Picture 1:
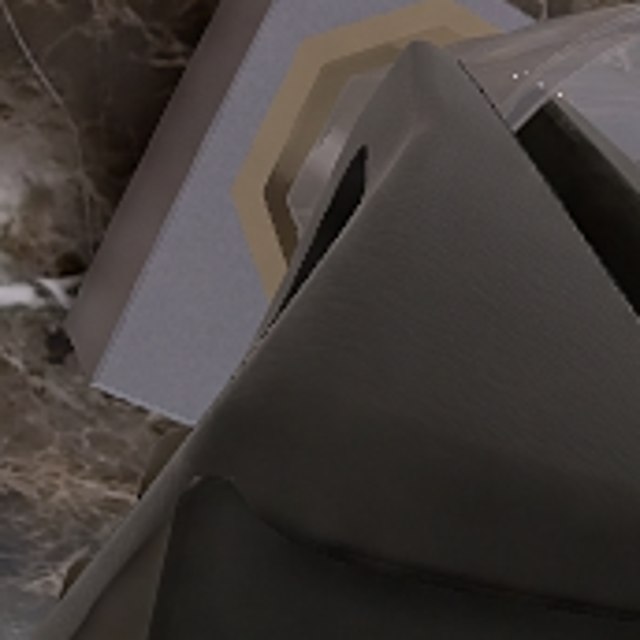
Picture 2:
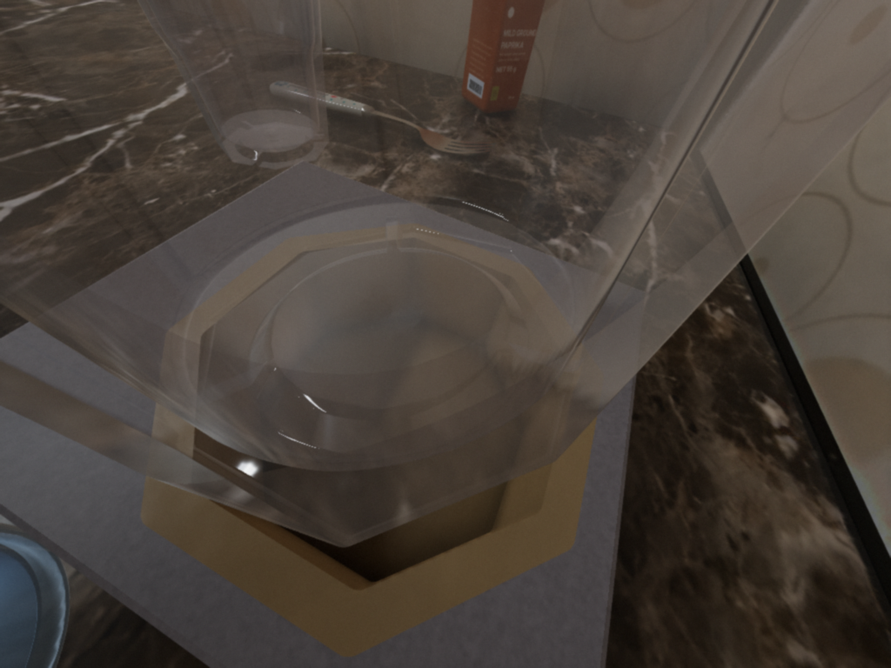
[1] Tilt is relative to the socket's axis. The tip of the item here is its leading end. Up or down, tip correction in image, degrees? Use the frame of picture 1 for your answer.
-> Down 8.7°
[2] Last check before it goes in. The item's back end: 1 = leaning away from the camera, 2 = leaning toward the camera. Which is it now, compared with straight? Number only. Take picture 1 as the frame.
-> 2
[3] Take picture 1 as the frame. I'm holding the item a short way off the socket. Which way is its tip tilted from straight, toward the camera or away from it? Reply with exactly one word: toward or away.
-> away
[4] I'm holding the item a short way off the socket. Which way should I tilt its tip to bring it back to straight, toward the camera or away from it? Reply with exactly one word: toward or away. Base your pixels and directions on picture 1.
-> toward
